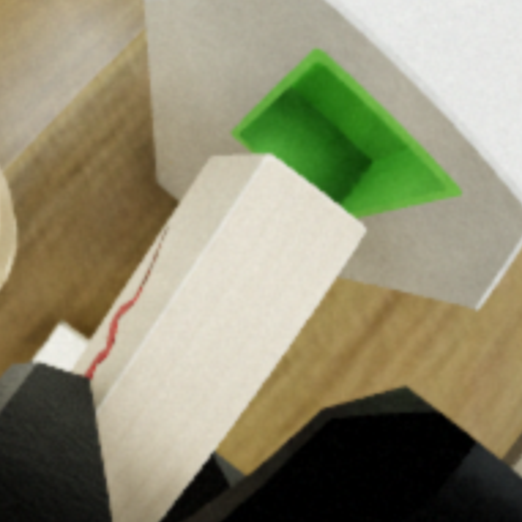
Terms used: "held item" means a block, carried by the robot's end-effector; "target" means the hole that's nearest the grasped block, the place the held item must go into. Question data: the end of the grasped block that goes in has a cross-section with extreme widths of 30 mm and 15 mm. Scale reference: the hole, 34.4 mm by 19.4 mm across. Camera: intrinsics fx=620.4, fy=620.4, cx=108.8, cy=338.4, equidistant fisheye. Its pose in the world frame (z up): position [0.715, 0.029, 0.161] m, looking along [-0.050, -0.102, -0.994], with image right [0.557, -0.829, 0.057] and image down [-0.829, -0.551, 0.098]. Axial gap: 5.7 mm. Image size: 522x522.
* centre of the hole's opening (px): [326, 155]
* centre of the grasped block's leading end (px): [280, 184]
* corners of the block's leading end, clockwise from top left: [211, 154], [269, 151], [370, 228], [287, 207]
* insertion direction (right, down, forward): [0.64, -0.76, -0.04]
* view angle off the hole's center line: 66°
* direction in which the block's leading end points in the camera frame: [0.54, -0.82, -0.21]
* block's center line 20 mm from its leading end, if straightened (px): [185, 298]
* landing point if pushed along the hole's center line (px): [304, 154]
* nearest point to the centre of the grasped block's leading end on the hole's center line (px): [300, 186]
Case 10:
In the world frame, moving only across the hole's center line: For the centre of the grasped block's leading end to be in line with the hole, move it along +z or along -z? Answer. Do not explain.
+z
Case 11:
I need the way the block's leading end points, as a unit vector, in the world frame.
[0.99, 0.03, 0.16]
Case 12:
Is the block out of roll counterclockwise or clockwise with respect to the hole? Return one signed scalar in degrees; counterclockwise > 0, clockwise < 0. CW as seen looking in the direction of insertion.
-7
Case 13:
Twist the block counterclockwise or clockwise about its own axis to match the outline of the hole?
counterclockwise
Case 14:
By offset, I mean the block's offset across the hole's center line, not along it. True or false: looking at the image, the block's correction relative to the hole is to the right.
True
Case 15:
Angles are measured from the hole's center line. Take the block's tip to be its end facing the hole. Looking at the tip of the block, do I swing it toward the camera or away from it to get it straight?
Away
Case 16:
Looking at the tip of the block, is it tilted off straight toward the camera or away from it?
Toward
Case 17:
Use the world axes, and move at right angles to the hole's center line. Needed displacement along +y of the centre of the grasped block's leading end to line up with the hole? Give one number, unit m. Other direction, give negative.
-0.0014
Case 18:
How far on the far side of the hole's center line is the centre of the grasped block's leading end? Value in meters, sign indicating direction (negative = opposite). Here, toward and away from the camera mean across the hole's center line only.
0.0047
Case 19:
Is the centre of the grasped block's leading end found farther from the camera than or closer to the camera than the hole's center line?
farther
